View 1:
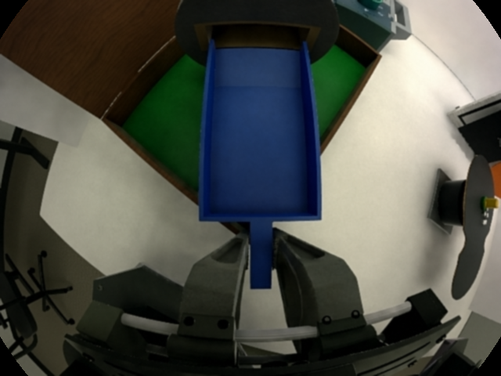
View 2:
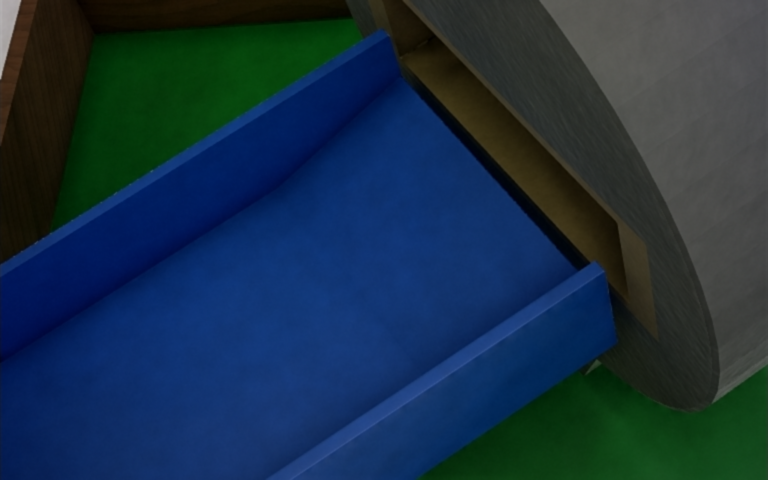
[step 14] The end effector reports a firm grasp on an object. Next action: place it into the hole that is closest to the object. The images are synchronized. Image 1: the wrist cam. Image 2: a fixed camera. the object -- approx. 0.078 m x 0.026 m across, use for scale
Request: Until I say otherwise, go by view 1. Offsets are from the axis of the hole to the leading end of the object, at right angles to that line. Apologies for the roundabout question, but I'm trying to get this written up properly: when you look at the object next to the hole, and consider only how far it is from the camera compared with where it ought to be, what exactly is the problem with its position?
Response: It's too far from the camera
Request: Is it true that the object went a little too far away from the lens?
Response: Yes
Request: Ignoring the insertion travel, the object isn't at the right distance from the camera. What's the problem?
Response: It's too far from the camera.
